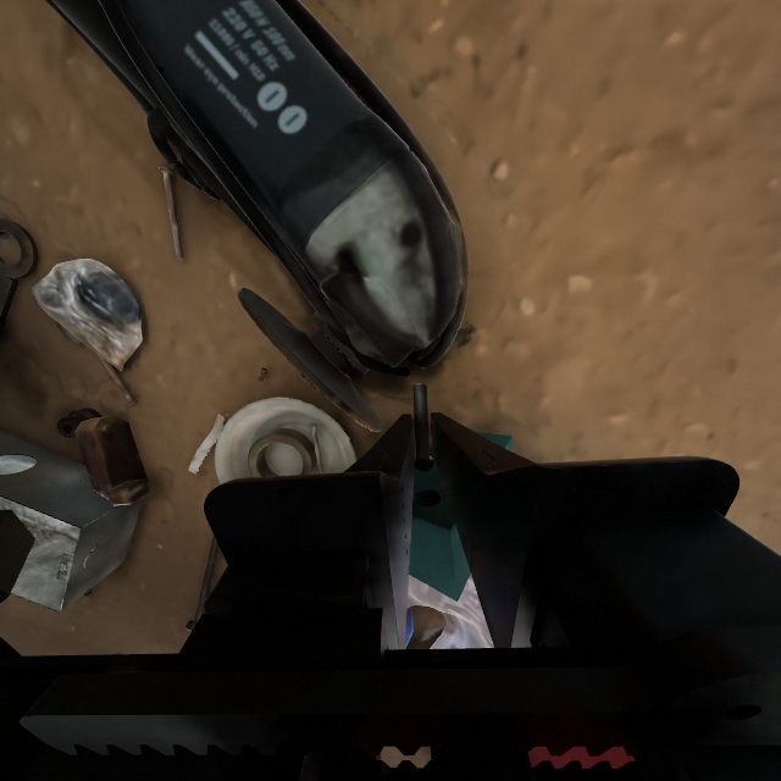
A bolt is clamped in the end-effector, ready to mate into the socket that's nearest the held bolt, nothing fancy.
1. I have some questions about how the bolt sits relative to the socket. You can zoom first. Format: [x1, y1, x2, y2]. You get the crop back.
[350, 380, 510, 540]
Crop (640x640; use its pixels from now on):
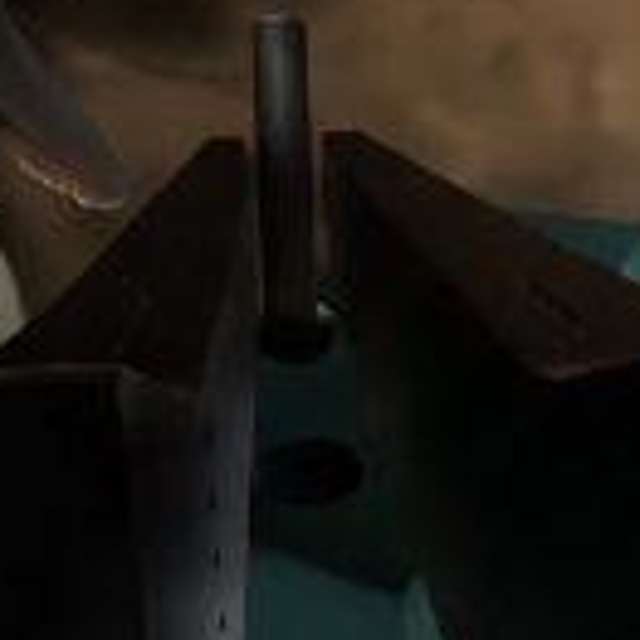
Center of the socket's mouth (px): (307, 470)
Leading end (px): (293, 353)
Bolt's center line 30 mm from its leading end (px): (282, 99)
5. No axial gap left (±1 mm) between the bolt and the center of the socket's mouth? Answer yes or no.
No
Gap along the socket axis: 14.7 mm
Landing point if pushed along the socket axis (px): (306, 468)
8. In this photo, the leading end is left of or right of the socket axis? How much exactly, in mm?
Left, 0.1 mm
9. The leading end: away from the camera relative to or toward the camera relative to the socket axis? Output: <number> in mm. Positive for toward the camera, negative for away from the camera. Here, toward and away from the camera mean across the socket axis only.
-0.4
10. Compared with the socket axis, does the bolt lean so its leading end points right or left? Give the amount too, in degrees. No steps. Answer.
Left, 4°
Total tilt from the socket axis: 4°
